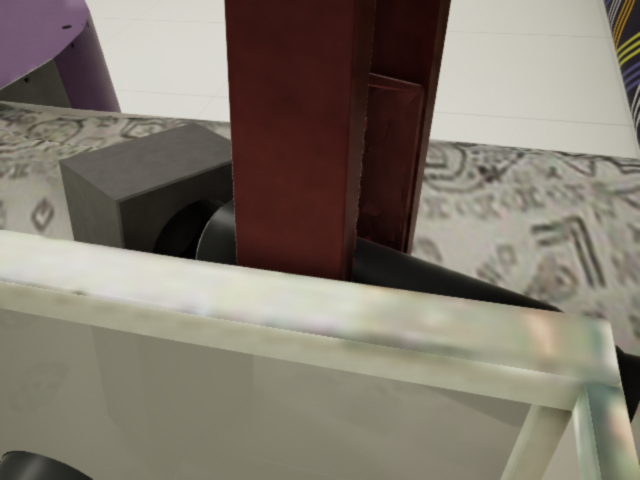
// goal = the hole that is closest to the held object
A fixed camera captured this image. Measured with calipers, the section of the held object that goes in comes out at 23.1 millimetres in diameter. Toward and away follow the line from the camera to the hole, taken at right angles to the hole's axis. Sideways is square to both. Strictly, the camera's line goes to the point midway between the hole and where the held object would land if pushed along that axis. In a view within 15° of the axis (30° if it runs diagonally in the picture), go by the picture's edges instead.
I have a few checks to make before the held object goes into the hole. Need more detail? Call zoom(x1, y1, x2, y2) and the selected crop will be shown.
zoom(120, 120, 340, 340)
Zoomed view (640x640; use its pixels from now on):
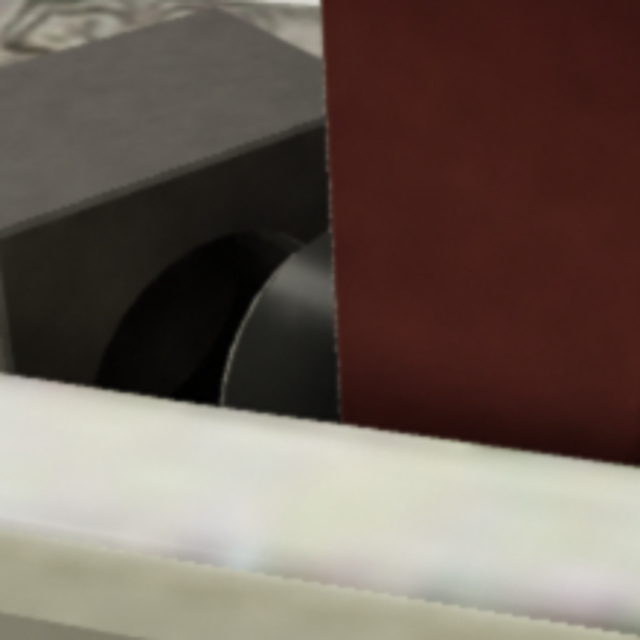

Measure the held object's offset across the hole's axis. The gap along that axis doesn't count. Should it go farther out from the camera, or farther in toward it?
Farther out from the camera, 3.3 mm.

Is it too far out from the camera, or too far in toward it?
Too far in toward the camera, 3.3 mm.

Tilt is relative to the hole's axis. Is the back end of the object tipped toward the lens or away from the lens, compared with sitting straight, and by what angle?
Away from the lens, 10°

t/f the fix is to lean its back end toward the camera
true

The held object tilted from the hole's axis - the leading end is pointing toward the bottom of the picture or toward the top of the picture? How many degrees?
down, 10 deg

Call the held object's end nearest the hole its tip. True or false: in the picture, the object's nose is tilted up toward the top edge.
False

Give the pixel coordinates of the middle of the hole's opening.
(222, 370)

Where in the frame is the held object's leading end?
(302, 361)

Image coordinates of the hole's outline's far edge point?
(304, 423)

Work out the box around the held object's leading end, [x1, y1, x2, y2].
[206, 220, 386, 500]

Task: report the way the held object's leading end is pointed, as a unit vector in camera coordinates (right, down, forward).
[-0.87, -0.32, 0.37]

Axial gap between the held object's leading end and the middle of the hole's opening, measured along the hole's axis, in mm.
9.4 mm

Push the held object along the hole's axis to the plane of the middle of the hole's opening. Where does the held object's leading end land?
(228, 312)

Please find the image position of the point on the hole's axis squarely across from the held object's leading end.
(295, 420)

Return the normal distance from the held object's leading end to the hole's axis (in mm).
5.3 mm
